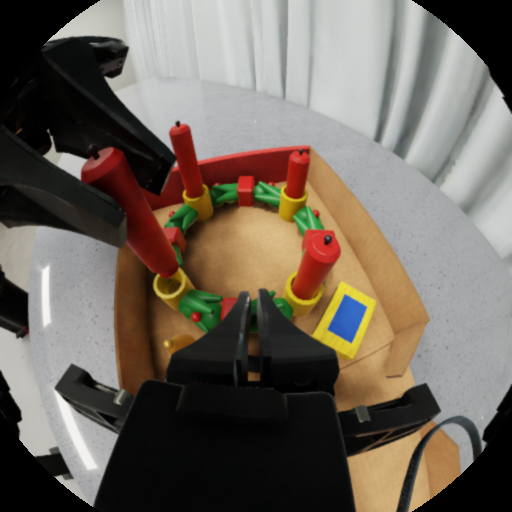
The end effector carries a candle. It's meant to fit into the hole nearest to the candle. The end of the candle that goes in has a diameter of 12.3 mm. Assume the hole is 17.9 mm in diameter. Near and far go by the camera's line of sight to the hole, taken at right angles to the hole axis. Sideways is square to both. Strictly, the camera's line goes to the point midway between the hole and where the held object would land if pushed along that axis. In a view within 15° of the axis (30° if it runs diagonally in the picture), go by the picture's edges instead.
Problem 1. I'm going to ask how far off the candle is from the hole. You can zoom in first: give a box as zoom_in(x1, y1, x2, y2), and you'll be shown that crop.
zoom_in(120, 190, 250, 320)
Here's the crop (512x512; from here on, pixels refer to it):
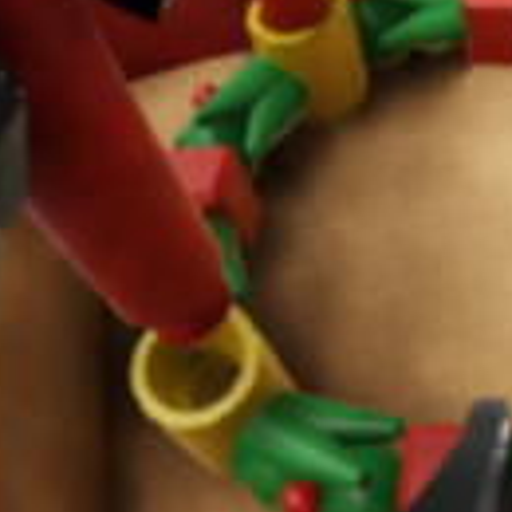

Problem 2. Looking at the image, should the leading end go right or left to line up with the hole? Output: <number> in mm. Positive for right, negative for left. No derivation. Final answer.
-4.8

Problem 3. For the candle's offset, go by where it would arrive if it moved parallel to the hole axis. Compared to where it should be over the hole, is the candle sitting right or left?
right

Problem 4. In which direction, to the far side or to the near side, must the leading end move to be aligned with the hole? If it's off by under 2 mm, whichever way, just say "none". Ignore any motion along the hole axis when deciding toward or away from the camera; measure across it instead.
Far side
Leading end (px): [194, 310]
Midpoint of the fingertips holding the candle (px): [108, 47]
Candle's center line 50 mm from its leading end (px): [12, 50]
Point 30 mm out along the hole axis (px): [117, 267]
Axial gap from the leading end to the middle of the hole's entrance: 24.7 mm
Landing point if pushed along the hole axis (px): [249, 383]
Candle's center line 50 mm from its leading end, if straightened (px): [16, 43]
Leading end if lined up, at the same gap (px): [132, 286]
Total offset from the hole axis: 11.4 mm
